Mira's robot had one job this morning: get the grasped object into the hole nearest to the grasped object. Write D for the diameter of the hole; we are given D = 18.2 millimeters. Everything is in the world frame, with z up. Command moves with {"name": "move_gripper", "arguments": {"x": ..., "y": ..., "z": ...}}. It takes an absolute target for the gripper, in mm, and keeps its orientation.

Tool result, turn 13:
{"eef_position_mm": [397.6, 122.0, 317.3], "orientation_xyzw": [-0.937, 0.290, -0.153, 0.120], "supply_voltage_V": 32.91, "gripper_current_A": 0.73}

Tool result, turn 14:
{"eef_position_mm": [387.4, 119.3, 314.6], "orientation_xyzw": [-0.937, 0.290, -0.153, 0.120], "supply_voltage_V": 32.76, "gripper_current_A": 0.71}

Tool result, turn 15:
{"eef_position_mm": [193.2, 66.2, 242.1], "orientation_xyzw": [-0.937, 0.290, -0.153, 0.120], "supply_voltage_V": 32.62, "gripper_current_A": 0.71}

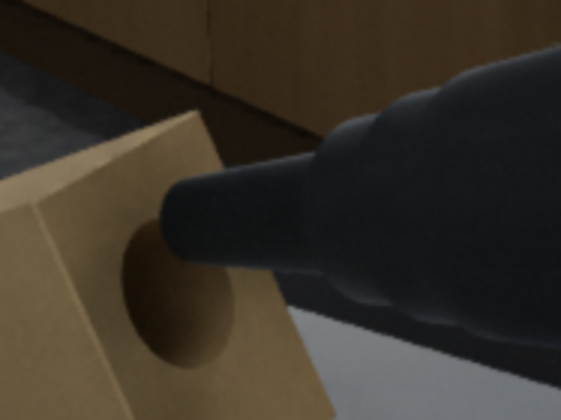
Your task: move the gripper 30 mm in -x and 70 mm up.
{"name": "move_gripper", "arguments": {"x": 163.2, "y": 66.2, "z": 312.1}}

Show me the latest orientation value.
[-0.937, 0.290, -0.153, 0.120]
